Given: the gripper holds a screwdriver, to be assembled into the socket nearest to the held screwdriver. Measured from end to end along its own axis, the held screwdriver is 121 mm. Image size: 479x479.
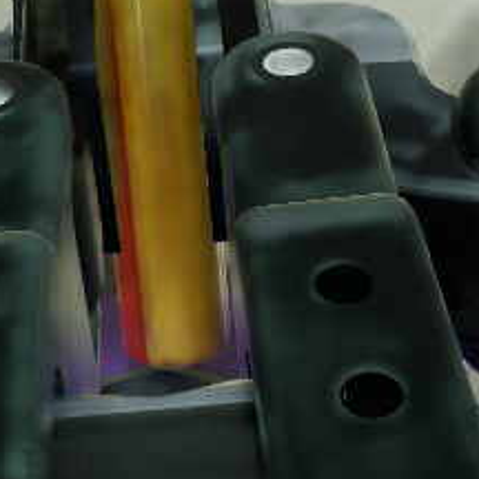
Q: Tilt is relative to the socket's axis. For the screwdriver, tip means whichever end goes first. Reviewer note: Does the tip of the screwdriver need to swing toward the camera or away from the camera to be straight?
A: The tip needs to swing 7° away from the camera.

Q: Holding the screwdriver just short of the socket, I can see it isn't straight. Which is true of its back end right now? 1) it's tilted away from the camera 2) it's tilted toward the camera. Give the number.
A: 1

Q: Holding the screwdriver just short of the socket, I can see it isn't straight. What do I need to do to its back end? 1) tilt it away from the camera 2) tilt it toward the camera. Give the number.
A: 2

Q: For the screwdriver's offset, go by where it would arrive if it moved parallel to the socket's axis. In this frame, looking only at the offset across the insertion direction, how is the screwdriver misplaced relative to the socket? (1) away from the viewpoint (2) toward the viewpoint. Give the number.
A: 1

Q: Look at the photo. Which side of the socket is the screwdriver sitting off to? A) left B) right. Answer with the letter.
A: B

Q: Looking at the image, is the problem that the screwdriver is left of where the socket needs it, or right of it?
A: It's right of it.

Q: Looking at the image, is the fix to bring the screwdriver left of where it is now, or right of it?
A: The fix is to bring it left.
